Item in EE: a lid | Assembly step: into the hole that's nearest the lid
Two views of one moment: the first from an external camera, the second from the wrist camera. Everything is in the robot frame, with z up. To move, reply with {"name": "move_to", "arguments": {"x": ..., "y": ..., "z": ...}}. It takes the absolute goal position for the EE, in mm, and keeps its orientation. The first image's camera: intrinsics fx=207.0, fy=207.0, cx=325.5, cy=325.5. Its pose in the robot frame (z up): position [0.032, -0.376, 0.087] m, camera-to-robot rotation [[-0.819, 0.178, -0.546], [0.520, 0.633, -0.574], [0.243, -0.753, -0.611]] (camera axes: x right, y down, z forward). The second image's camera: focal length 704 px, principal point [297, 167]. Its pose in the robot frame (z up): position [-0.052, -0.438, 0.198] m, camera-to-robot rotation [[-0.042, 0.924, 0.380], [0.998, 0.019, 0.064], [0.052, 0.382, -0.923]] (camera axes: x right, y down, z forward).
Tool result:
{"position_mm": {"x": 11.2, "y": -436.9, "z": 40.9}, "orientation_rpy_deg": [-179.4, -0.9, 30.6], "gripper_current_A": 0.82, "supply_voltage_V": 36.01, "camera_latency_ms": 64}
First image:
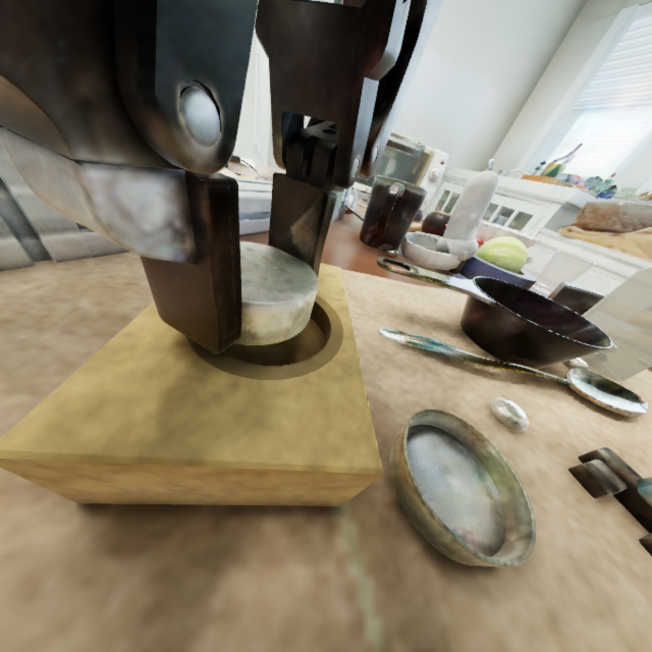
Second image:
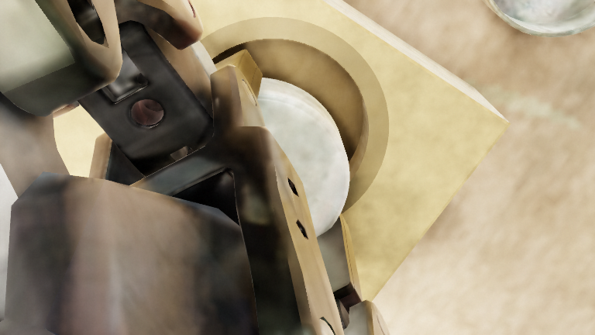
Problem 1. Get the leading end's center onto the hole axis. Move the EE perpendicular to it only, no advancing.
{"name": "move_to", "arguments": {"x": 5.7, "y": -433.2, "z": 40.9}}
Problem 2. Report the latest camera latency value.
64 ms
